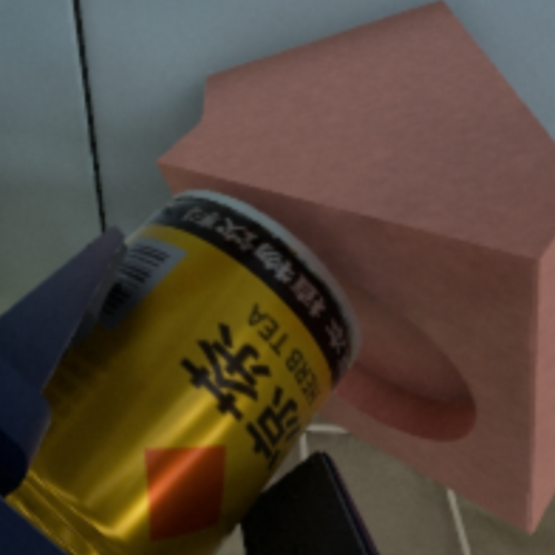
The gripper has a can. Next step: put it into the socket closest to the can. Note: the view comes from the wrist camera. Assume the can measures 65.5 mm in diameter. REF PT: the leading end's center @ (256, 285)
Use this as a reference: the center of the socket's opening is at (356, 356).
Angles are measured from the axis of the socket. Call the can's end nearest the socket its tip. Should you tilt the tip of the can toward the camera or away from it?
toward
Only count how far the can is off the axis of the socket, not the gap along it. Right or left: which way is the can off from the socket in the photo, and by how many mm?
Left, 33.4 mm
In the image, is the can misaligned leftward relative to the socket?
Yes
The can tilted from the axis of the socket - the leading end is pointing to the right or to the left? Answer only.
left
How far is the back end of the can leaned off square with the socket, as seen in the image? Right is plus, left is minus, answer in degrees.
2°
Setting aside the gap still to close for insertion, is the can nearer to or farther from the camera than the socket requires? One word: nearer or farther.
nearer
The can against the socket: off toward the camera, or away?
toward the camera
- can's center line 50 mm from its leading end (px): (130, 429)
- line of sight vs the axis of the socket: 66°
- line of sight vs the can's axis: 65°
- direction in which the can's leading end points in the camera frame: [0.62, -0.68, 0.39]
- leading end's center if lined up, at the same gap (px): (343, 373)
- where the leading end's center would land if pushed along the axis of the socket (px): (270, 269)
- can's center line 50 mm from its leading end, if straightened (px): (126, 426)
